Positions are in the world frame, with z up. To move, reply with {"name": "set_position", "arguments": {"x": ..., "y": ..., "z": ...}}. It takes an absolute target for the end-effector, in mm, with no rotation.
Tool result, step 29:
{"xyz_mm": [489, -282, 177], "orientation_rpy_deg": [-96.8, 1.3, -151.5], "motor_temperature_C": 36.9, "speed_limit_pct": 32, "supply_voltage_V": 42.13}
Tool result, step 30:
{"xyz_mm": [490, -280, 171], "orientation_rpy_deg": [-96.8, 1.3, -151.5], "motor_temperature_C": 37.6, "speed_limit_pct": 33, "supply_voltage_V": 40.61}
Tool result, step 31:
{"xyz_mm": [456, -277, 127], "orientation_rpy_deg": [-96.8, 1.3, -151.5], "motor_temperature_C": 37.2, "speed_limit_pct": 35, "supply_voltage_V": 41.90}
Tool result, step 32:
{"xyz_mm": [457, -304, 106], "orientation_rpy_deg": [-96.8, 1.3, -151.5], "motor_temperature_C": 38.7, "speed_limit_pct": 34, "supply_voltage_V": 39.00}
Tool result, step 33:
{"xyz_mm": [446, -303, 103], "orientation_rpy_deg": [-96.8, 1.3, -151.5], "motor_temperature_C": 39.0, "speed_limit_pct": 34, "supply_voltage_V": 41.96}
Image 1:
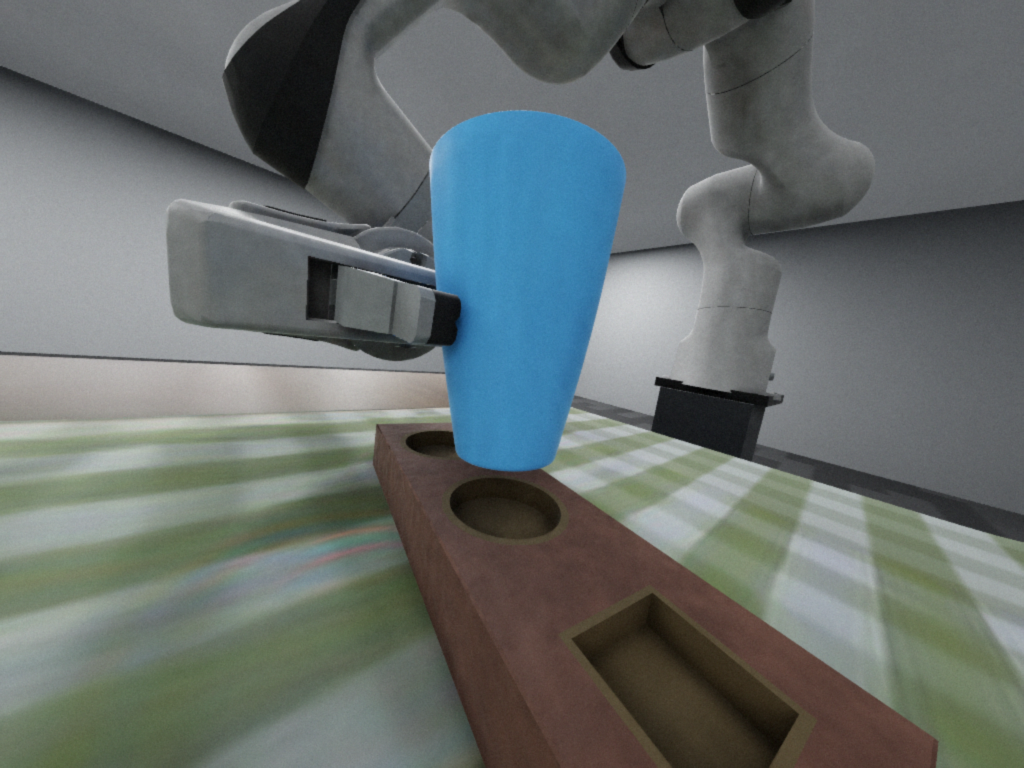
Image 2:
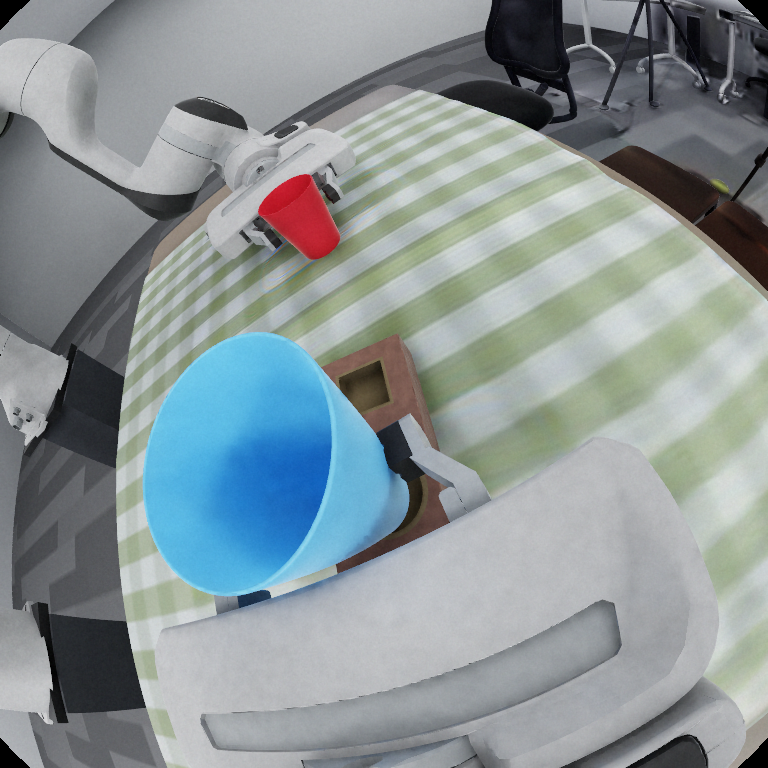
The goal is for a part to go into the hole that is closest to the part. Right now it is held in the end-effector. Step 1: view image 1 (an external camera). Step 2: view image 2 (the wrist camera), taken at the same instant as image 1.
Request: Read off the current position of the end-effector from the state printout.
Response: [446, -303, 103]

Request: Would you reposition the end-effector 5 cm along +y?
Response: {"name": "set_position", "arguments": {"x": 446, "y": -253, "z": 103}}

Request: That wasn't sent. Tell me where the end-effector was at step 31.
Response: [456, -277, 127]

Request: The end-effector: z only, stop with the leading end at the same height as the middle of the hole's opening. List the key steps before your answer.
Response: Now at [446, -303, 103]
Move by [0, 0, -19]
x: 446 + 0 = 446
y: -303 + 0 = -303
z: 103 - 19 = 84
Answer: {"name": "set_position", "arguments": {"x": 446, "y": -303, "z": 84}}
